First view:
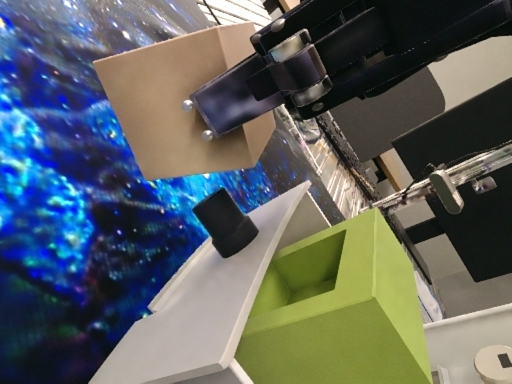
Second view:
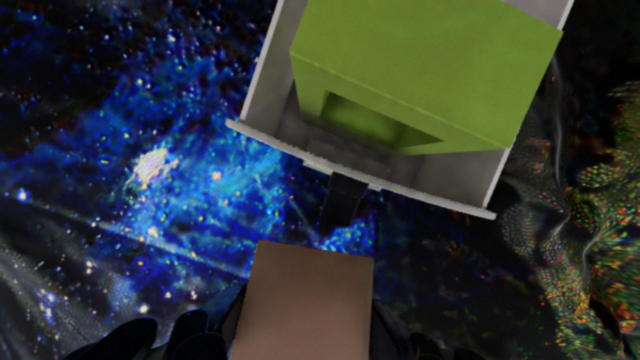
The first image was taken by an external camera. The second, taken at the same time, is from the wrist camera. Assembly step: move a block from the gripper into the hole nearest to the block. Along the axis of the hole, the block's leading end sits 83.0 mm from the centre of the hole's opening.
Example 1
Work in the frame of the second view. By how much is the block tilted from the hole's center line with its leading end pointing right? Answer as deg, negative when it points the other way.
-14

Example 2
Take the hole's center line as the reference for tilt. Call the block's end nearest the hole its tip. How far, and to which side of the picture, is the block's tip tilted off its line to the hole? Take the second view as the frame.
14° to the left

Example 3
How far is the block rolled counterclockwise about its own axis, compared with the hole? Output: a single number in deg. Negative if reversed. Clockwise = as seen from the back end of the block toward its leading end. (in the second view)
3

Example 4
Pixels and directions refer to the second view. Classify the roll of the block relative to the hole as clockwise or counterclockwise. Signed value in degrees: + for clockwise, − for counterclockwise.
-3

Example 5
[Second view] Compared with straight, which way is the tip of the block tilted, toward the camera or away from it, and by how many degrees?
Away from the camera, 23°

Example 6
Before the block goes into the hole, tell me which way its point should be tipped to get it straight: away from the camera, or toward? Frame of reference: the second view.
Toward

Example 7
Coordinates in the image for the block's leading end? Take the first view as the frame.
[216, 152]

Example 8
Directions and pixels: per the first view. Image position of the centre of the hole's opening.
[294, 272]

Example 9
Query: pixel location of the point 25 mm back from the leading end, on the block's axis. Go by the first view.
[202, 108]

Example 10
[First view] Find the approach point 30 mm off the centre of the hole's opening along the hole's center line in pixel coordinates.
[266, 231]

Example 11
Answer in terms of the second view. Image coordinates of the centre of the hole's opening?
[368, 127]

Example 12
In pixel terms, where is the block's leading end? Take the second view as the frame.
[312, 249]

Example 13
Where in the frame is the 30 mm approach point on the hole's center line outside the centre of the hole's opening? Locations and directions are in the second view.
[349, 173]

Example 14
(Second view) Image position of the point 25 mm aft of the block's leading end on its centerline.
[305, 294]

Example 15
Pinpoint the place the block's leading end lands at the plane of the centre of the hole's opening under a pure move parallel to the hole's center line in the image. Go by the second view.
[363, 125]

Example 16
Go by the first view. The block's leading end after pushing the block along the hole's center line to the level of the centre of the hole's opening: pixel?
[295, 269]
